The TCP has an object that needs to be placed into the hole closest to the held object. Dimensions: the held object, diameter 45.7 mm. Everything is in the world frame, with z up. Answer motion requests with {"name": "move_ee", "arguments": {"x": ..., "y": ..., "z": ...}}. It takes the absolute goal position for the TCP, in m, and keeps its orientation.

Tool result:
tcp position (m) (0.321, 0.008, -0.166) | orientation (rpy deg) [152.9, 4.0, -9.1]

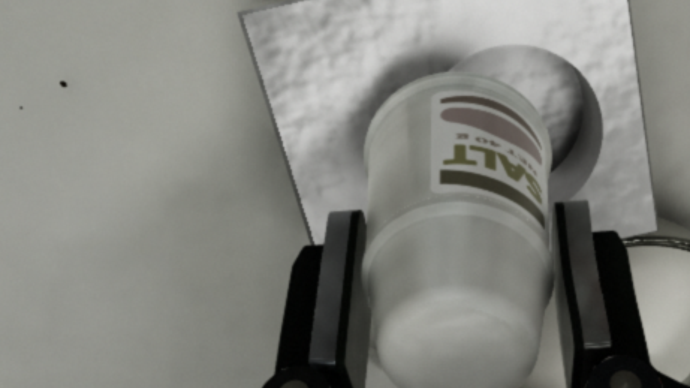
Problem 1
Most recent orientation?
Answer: [152.9, 4.0, -9.1]
